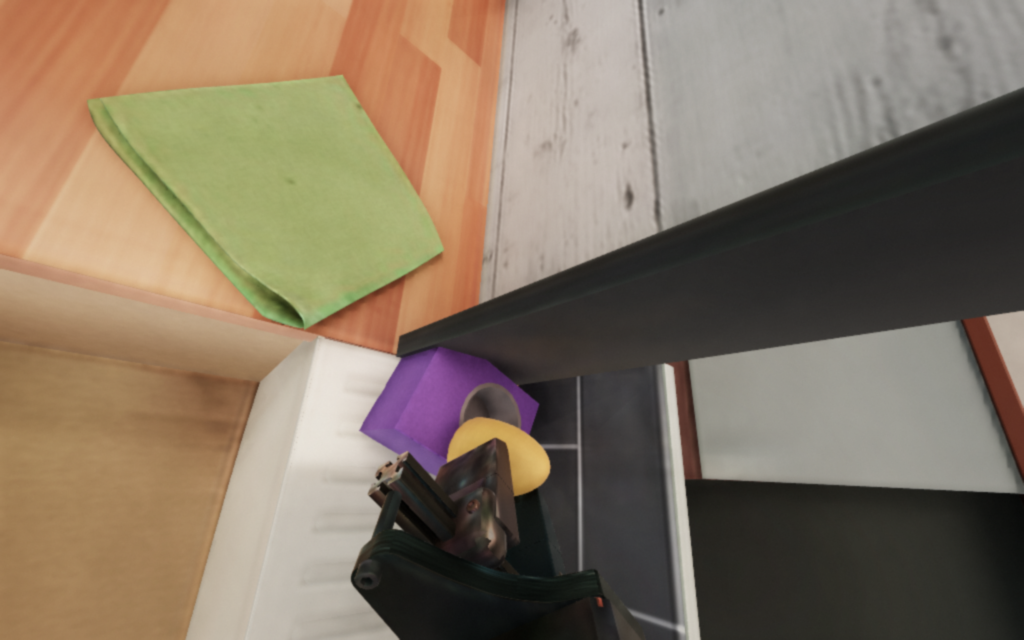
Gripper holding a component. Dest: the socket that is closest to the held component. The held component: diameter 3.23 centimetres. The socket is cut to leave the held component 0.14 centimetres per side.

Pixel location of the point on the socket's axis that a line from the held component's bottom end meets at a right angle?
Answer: (497, 423)
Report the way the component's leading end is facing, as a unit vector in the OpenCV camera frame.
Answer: [-0.66, 0.13, 0.74]
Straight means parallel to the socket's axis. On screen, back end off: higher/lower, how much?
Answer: Lower, 6°
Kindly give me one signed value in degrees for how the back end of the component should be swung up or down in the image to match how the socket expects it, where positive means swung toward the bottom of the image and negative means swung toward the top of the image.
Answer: -6°
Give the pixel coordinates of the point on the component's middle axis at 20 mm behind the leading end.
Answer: (506, 460)
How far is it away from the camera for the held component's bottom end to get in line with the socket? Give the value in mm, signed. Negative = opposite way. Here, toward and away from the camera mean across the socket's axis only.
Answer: +11.8
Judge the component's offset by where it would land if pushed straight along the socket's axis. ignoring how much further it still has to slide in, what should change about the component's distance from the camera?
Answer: make it farther
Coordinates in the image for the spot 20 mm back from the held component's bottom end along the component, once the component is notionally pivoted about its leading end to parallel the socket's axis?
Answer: (507, 455)
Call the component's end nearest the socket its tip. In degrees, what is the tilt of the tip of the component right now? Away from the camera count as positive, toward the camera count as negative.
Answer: +2°
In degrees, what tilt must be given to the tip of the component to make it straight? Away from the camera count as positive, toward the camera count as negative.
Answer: -2°
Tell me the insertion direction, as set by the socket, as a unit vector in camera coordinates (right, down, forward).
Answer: [-0.69, 0.22, 0.69]
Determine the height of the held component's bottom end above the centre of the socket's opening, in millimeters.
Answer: 3.4
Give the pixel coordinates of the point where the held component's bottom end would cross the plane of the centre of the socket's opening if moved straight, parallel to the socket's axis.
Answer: (472, 454)
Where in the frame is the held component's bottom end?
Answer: (477, 454)
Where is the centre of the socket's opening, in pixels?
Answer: (492, 423)
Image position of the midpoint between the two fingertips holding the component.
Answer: (494, 471)
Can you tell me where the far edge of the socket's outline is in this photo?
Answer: (518, 424)
